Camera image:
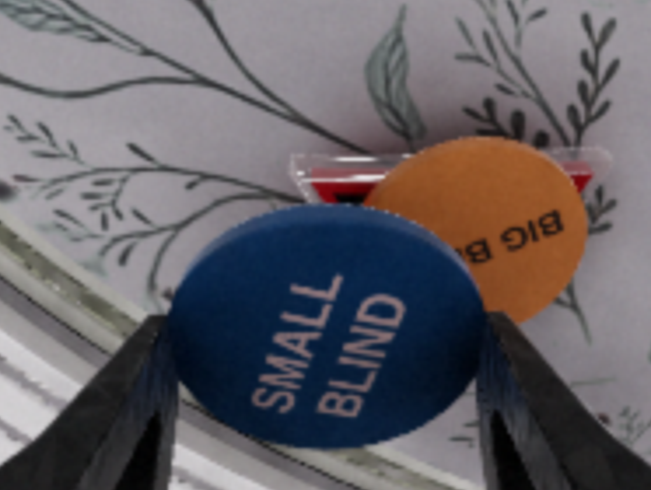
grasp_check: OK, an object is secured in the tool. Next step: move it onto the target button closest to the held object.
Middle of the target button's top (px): [473, 254]
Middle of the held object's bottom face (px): [327, 330]
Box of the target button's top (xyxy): [352, 147, 588, 342]
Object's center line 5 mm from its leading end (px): [327, 351]
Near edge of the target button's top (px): [463, 149]
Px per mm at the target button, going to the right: 4.9
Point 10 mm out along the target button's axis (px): [482, 282]
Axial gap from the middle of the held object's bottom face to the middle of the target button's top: 30 mm
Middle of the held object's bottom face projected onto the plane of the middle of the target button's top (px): [330, 232]
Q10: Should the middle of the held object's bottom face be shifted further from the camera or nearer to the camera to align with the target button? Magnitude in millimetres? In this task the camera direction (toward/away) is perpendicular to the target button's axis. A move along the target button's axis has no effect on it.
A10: 11 mm further
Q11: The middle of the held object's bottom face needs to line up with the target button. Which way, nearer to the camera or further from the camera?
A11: Further
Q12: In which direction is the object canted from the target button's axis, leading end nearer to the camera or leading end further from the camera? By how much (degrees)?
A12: 1° further
